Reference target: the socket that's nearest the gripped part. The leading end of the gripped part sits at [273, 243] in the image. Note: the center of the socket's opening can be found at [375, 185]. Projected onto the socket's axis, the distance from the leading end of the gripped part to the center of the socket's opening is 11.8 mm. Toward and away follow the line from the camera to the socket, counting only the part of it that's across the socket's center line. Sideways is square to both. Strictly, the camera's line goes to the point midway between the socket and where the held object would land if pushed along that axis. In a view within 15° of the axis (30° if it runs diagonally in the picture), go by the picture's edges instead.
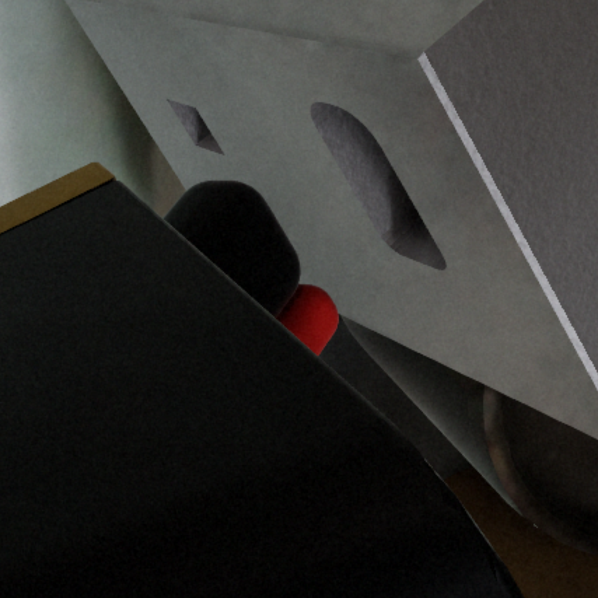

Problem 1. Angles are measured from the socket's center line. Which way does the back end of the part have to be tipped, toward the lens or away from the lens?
Away from the lens
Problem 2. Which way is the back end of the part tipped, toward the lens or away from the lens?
Toward the lens
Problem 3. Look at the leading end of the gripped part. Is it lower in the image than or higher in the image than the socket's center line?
Higher
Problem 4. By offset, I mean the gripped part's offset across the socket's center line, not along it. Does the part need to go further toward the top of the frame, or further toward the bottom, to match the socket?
Further toward the bottom
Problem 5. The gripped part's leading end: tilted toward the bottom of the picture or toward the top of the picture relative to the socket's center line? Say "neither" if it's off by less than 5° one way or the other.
Up
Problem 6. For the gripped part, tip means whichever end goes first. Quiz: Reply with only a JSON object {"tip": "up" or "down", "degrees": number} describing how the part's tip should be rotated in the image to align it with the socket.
{"tip": "down", "degrees": 10}
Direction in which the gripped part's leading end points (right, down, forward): [0.60, -0.61, 0.52]
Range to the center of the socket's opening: 14.0 cm
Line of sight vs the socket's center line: 69°
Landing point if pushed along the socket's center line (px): [358, 169]
